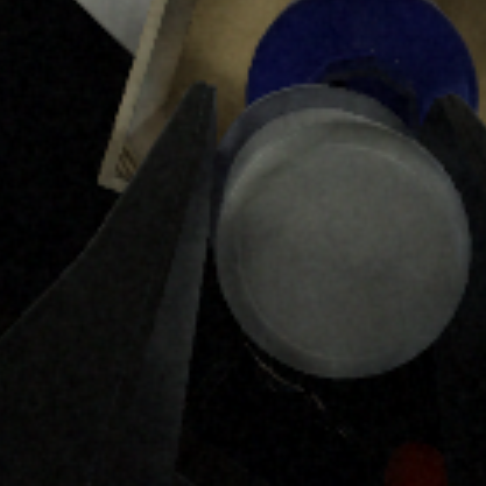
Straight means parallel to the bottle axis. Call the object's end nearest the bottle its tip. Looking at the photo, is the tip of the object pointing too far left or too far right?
It's pointing too far left.
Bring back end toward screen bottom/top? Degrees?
Toward screen bottom, 11°
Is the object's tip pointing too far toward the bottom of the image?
Yes
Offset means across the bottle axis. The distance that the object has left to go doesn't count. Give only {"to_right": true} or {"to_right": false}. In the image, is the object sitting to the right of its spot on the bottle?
{"to_right": false}
